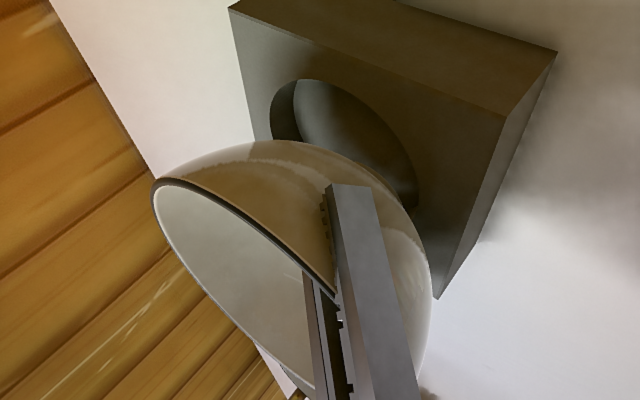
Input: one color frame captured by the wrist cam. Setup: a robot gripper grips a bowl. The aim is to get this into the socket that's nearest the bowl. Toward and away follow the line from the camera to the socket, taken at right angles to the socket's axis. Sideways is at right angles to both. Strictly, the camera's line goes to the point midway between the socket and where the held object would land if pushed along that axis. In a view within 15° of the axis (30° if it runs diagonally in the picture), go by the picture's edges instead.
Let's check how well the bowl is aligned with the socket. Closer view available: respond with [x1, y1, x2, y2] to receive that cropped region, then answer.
[170, 0, 540, 370]
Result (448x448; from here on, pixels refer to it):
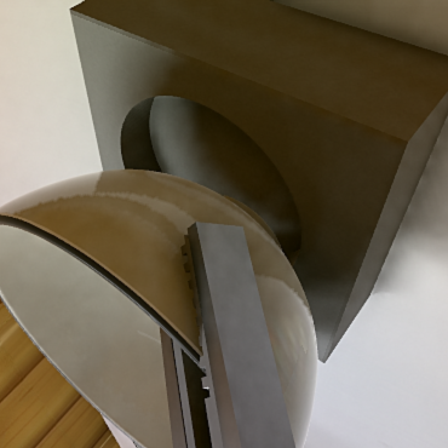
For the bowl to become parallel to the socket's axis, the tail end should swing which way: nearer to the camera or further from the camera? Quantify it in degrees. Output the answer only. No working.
further, 0.3 degrees
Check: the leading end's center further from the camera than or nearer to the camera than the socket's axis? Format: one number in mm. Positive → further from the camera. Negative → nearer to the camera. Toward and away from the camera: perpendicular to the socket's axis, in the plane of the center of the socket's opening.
0.9
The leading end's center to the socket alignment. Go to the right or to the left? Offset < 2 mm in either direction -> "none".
left
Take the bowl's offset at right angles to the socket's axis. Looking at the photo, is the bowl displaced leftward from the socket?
No
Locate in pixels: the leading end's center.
[234, 239]
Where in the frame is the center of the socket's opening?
[202, 197]
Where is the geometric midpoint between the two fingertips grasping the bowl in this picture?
[196, 246]
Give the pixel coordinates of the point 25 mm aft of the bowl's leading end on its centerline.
[191, 285]
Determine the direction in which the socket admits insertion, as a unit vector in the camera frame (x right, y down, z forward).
[0.62, -0.62, 0.48]
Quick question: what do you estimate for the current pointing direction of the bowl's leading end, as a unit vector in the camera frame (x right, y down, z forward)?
[0.62, -0.62, 0.49]
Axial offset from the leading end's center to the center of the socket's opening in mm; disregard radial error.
2.6 mm
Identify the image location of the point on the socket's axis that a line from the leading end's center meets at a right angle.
[198, 201]
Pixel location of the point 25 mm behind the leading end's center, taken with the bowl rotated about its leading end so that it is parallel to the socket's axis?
[191, 285]
